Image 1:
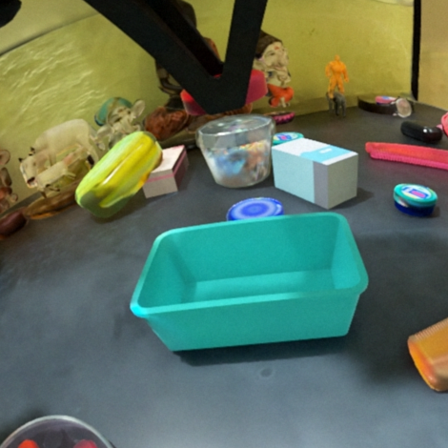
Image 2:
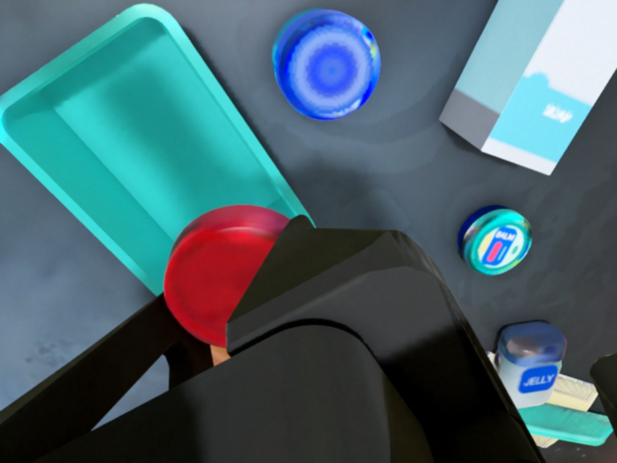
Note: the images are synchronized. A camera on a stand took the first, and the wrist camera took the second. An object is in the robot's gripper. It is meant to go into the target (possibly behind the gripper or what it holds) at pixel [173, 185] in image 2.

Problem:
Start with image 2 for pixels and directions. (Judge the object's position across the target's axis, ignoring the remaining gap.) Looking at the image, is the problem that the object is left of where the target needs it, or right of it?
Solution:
It's right of it.

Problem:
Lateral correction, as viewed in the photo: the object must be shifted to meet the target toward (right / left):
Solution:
Left

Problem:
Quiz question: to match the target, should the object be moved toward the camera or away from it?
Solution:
Away from it

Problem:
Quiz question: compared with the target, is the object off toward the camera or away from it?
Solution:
Toward it

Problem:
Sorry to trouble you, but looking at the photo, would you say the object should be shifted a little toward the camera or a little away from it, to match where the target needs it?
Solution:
away

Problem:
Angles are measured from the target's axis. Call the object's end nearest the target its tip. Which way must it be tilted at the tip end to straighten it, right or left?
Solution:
left
